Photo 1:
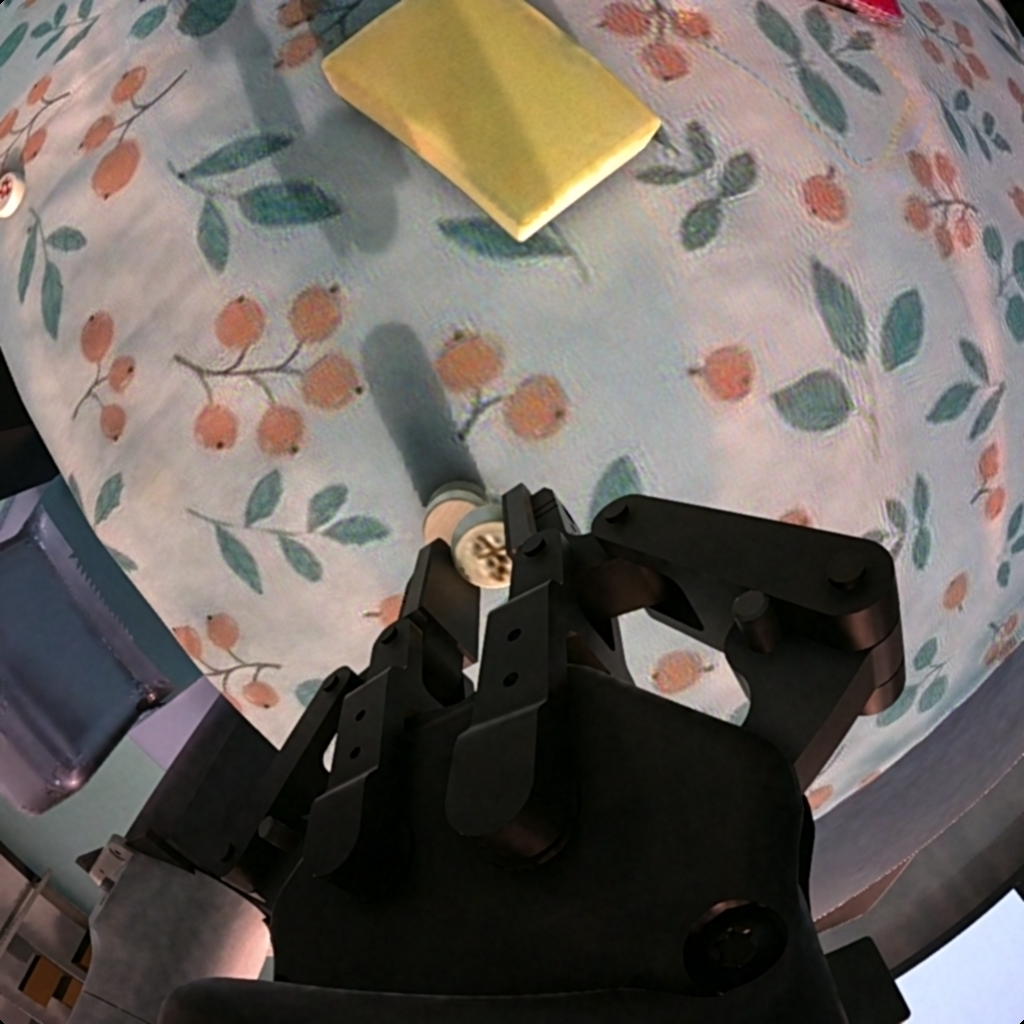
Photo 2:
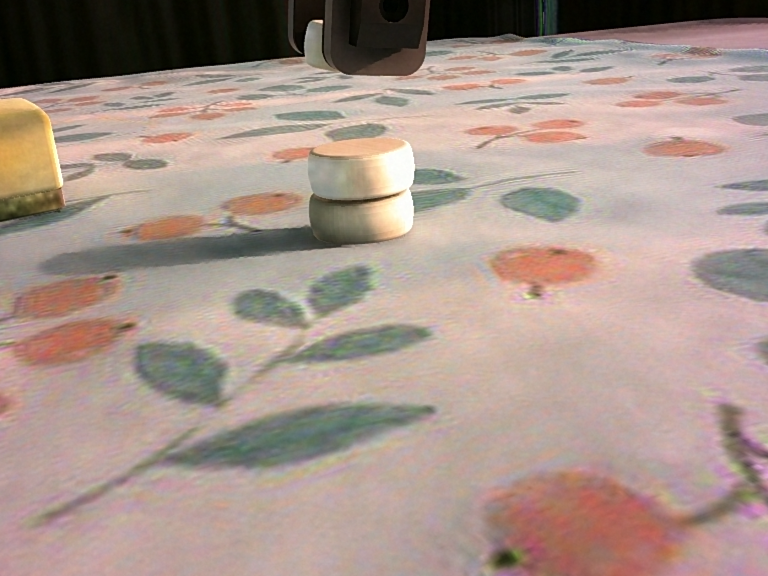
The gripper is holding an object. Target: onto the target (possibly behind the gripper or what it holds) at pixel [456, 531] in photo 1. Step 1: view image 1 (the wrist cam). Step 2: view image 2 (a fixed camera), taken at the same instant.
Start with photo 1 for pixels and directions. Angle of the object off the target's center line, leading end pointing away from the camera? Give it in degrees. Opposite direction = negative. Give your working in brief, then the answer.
If it were straight, the object would be seen about 20° from end-on
It's seen about 30° from end-on
Its rear end leans 30 - 20 = 10° further from the camera, so its leading end points nearer to the camera
=> -10

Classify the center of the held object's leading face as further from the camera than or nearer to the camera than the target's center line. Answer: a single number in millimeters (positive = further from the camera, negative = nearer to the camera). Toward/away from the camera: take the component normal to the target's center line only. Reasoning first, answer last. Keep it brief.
Photo 1: leading end at (492, 538), target at (456, 531)
Photo 2: leading end at (354, 69), target at (359, 146)
Let g be the gap along the axis, d the offset away from photo 1's camera, and s the offset to the right in photo 1
s ≈ 11.5 mm
In photo 1 it looks 0.0 mm out along the axis: 0.33 g + 0.94 d - 0.1 s = 0.0
In photo 2 it looks 18.0 mm out along the axis: 0.99 g - 0.07 d + 0.16 s = 18.0
Solving: g = 16.0 mm, d = -4.4 mm
=> -4.4

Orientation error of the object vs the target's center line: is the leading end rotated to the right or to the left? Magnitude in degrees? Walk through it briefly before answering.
Leading end at (492, 538)
10 mm back along its center line: (493, 555)
If it were straight, that would be at (492, 550)
The difference has a component of 2.2 px to the right
At about 3.48 px/mm, that's 2.2 / 3.48 = 0.6 mm
Its rear end leans asin(0.6 / 10) = 3° that way, so its leading end points to the left
=> 3 degrees left

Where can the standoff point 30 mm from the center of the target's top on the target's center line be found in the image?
(450, 565)

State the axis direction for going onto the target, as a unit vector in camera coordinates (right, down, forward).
[-0.04, -0.29, 0.96]

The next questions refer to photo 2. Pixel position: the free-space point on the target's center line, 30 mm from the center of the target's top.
(347, 9)

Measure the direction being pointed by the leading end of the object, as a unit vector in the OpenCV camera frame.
[-0.11, 0.93, 0.34]

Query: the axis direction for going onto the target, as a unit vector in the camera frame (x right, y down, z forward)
[0.08, 0.94, 0.34]

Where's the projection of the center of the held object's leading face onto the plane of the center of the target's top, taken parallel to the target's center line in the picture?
(360, 137)

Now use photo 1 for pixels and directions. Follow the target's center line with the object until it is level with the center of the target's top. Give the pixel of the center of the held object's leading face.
(491, 522)
